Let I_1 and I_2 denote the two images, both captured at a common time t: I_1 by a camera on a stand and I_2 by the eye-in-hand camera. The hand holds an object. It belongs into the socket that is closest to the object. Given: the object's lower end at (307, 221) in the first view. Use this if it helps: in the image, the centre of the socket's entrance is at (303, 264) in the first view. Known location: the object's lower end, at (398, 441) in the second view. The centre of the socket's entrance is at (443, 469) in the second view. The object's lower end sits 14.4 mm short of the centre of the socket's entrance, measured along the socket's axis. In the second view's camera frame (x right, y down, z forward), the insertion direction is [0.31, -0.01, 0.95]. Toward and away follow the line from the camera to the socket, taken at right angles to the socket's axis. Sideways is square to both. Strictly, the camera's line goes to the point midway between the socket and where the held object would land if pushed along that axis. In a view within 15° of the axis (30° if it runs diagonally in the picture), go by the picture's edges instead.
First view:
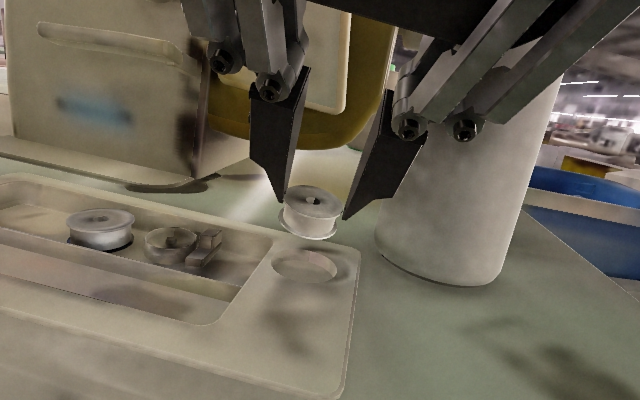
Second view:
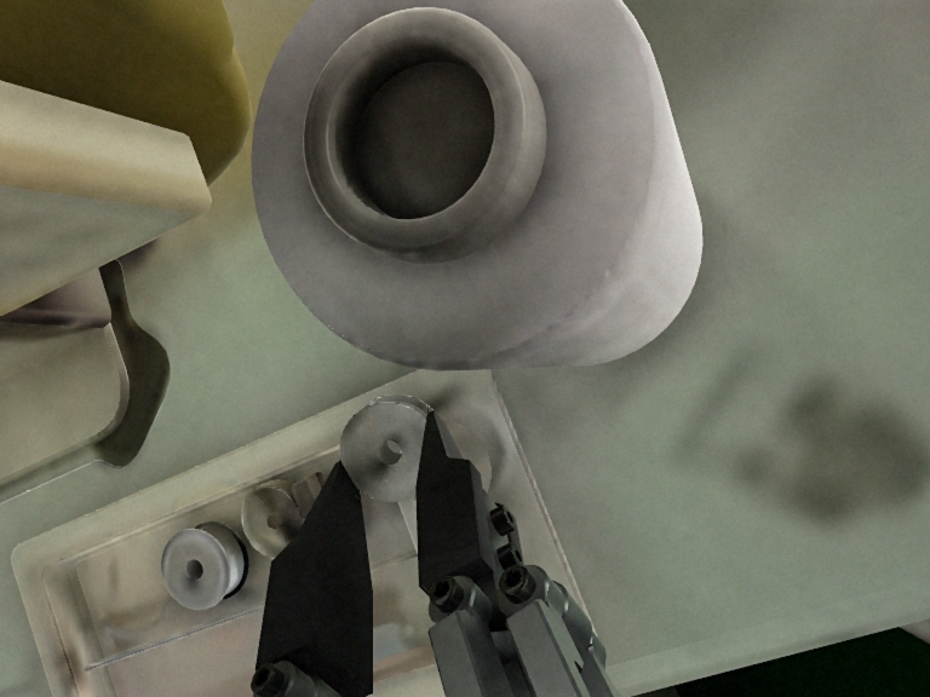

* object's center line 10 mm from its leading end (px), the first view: (313, 201)
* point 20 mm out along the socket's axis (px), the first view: (311, 219)
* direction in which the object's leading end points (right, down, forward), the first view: [-0.24, 0.84, 0.48]
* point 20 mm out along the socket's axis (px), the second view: (416, 483)
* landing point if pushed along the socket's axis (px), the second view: (419, 434)
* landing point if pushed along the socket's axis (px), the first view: (302, 251)
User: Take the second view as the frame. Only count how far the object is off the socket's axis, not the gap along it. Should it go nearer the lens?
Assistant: Yes
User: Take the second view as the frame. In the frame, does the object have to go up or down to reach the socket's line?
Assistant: It has to go down in the frame.
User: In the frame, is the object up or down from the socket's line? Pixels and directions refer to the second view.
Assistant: It's up from the line in the frame.
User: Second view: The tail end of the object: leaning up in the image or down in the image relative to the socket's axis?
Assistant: down
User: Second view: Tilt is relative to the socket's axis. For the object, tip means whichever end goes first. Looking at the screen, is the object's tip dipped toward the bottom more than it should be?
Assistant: No
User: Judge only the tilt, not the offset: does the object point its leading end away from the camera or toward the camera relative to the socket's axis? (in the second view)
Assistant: away
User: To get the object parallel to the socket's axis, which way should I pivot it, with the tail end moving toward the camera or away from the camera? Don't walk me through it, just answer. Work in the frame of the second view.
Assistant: away
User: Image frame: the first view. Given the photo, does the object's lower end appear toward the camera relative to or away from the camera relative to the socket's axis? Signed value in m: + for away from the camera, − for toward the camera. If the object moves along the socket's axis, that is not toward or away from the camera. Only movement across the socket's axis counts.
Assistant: 0.012
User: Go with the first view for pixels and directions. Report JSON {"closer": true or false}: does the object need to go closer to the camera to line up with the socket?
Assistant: {"closer": true}
